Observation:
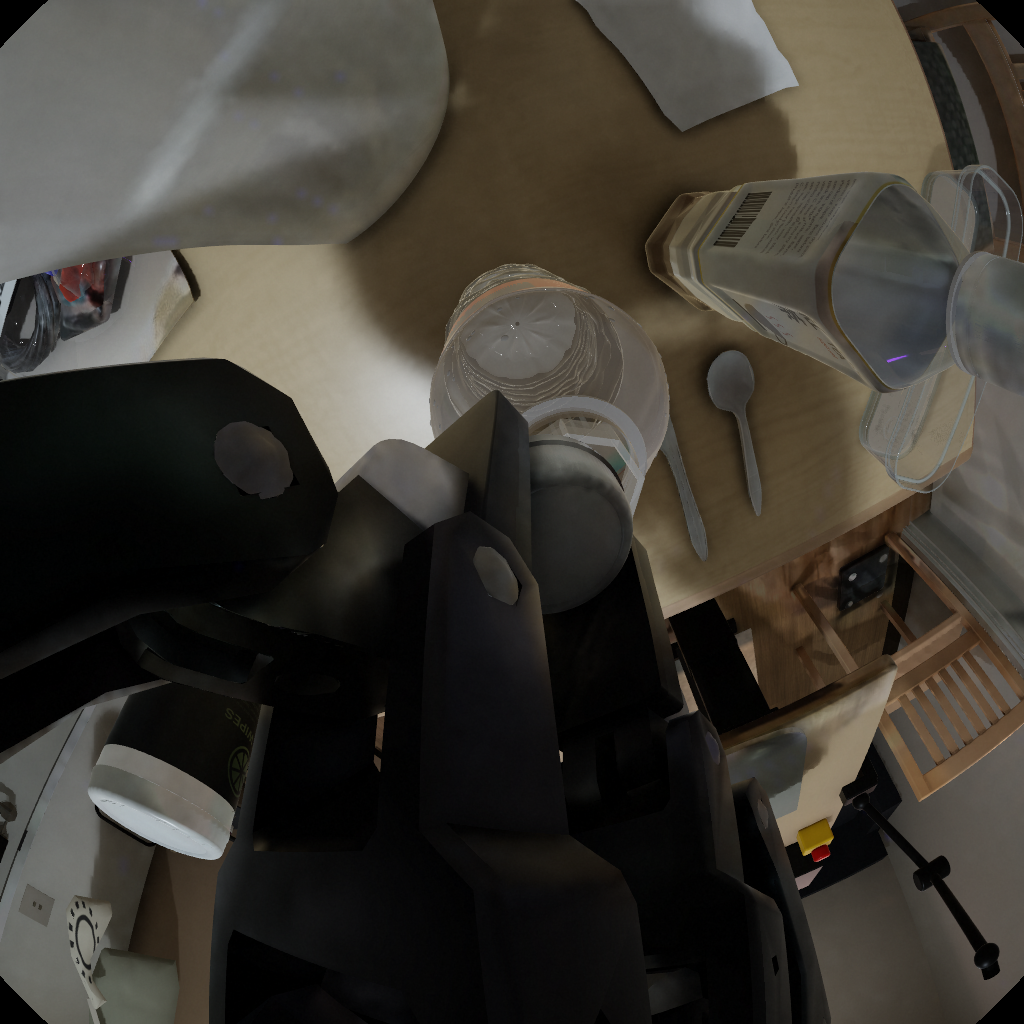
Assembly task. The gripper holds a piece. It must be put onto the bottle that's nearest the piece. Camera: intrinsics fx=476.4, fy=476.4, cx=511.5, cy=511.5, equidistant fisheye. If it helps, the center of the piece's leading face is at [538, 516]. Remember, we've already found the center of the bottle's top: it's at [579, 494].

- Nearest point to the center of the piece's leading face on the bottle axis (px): [584, 509]
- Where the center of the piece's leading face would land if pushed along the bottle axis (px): [535, 501]
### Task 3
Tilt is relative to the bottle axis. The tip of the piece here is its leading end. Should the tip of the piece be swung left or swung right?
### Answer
It should be swung right.
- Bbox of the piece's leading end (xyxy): [450, 434, 619, 589]
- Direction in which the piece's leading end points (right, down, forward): [-0.20, -0.42, 0.88]
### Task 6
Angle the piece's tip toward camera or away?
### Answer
toward
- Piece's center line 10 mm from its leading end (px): [554, 545]
